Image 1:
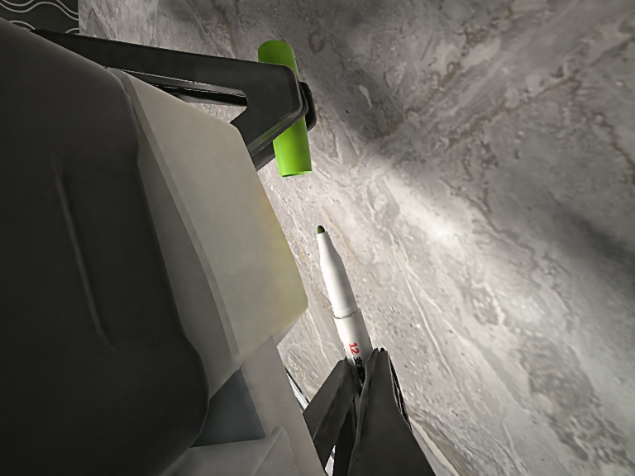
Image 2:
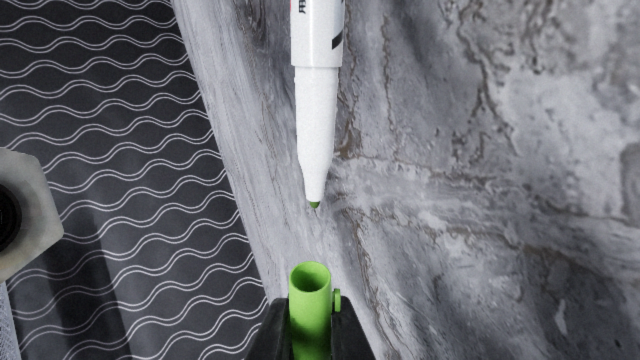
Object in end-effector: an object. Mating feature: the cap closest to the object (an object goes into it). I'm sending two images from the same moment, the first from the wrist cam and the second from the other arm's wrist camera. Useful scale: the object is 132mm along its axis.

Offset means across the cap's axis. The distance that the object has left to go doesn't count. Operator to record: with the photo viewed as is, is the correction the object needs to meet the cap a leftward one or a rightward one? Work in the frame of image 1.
Leftward
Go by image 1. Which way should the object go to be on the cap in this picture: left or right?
left
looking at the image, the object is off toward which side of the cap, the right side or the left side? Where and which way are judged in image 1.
the right side
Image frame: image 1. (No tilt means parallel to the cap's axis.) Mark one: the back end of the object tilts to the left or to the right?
right
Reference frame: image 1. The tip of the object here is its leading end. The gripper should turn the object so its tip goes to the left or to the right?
So the tip goes to the right.
